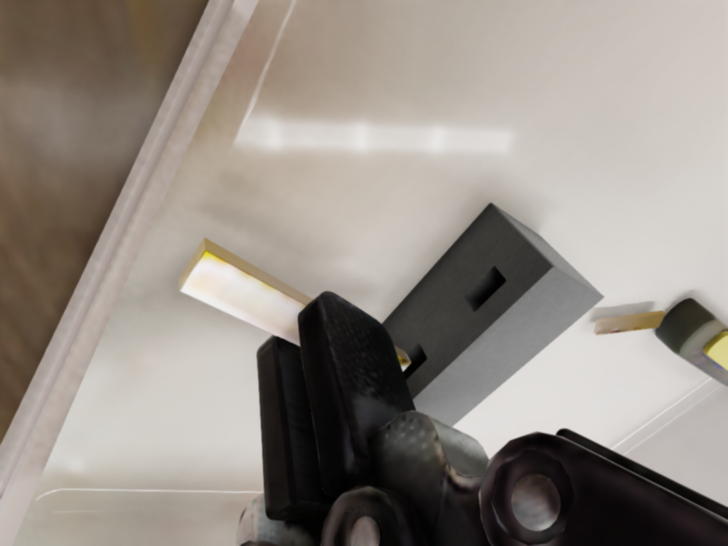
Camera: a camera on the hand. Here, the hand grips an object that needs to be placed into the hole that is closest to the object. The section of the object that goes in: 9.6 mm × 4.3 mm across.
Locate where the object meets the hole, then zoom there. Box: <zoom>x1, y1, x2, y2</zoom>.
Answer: <zoom>340, 310, 440, 410</zoom>
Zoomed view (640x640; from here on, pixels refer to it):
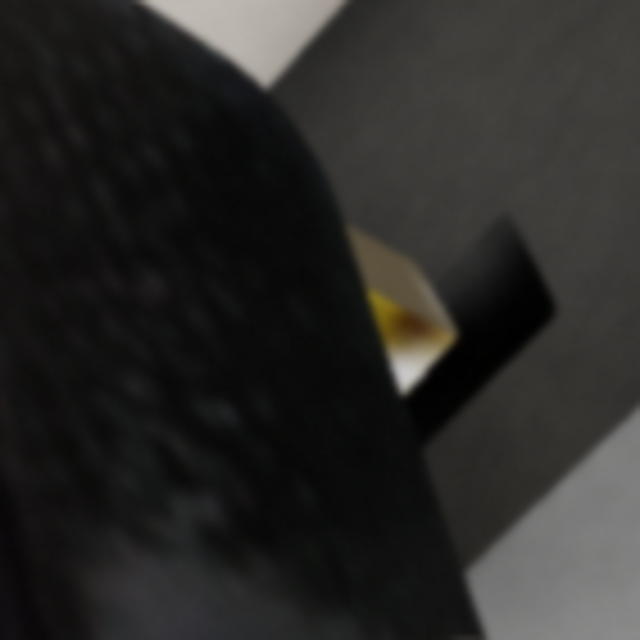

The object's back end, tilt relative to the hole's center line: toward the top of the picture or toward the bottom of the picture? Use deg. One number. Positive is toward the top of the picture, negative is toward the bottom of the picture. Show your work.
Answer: Leading end at [364, 386]
10 mm back along its center line: [196, 302]
If it were straight, that would be at [172, 343]
The difference has a component of 45.3 px toward the top of the picture
At about 27.32 px/mm, that's 45.3 / 27.32 = 1.7 mm
Its back end leans asin(1.7 / 10) = 10° that way, so its leading end points toward the bottom of the picture
So: 10

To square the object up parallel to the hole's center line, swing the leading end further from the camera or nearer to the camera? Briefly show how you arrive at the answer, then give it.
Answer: If it were straight, the object would be seen about 47° from end-on
It's seen about 44° from end-on
Its back end leans 47 - 44 = 3° nearer to the camera, so its leading end points further from the camera
So: nearer

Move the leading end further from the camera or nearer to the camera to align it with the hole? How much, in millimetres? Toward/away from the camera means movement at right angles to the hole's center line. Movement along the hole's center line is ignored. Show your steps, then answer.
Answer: Leading end at [364, 386], hole at [450, 342]
Gap along the axis ≈ 4.5 mm
Pushed straight in, it lands at [444, 404]
Its miss has a component of 6.1 px nearer to the camera
Scale that way ≈ 17.52 px/mm
Offset = 6.1 / 17.52 = 0.3 mm
So: 0.3 mm further

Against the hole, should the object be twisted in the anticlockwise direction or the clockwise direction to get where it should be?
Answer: clockwise

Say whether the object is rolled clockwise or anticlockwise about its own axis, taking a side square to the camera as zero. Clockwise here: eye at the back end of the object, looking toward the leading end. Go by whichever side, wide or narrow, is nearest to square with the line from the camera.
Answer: clockwise
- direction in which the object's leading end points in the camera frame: [0.67, 0.45, 0.58]
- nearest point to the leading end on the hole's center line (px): [371, 323]
